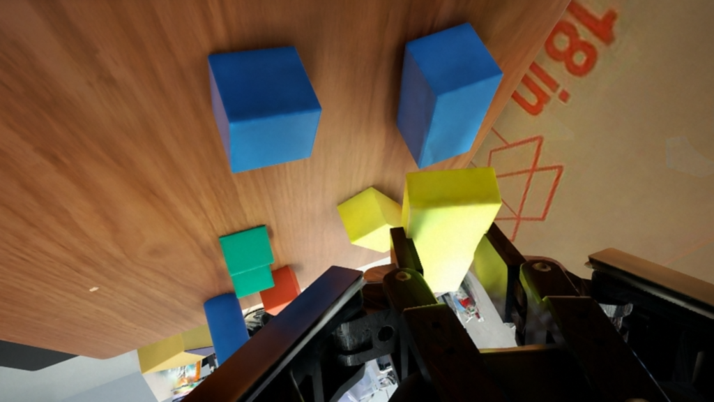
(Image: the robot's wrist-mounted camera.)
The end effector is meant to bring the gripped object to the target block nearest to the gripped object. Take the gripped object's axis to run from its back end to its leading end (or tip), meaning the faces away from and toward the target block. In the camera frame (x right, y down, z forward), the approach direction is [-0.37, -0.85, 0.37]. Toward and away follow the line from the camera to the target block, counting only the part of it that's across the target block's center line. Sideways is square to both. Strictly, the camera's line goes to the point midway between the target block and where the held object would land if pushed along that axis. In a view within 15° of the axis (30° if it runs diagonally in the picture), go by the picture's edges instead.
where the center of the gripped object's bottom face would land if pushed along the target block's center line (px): [400, 158]
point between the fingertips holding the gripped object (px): [440, 247]
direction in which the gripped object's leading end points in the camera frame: [-0.06, -0.87, 0.49]
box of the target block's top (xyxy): [417, 73, 506, 170]
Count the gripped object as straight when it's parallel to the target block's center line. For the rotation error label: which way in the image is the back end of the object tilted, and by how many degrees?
Left, 15°
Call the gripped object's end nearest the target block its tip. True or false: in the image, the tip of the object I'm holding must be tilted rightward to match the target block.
False
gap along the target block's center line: 35.6 mm
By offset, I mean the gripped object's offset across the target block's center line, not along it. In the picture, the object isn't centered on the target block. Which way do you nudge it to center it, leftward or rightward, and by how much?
Rightward, 27.7 mm
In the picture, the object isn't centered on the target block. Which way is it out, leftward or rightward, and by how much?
Leftward, 27.7 mm
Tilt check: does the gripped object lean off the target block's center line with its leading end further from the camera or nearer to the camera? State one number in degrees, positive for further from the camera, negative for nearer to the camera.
13
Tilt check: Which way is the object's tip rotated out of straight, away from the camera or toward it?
The tip is rotated 13° away from the camera.
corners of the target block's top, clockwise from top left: [436, 97], [506, 73], [470, 151], [417, 170]
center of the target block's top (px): [456, 128]
